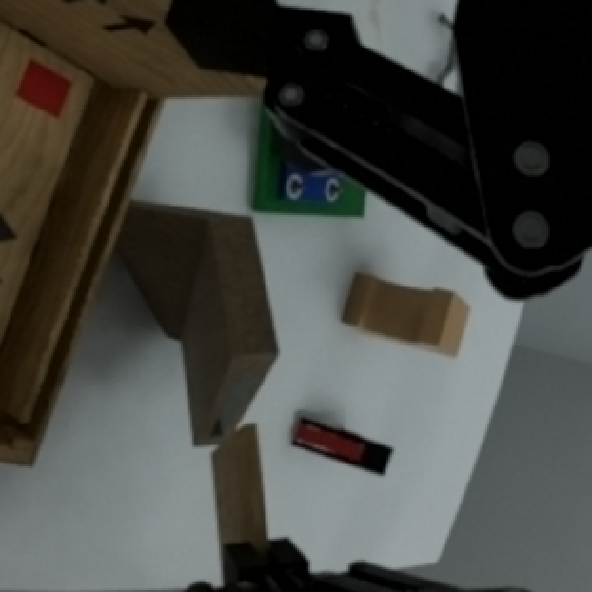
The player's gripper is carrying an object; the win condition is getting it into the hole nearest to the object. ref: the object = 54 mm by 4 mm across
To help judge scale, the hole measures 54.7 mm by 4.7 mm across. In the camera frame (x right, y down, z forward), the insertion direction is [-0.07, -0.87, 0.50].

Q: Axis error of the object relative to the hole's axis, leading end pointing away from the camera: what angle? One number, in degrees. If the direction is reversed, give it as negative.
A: -7
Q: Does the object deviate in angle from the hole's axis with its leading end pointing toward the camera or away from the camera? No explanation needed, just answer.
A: Toward
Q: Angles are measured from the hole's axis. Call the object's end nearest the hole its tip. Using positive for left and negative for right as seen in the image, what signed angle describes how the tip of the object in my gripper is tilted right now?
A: -2°
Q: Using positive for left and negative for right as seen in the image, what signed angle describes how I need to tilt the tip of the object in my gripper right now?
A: 2°
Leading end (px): (230, 439)
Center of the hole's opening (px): (228, 412)
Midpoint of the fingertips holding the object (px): (252, 565)
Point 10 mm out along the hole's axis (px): (232, 442)
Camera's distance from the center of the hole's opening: 22.4 cm
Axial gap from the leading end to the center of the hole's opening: 9 mm
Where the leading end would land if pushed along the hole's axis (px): (227, 412)
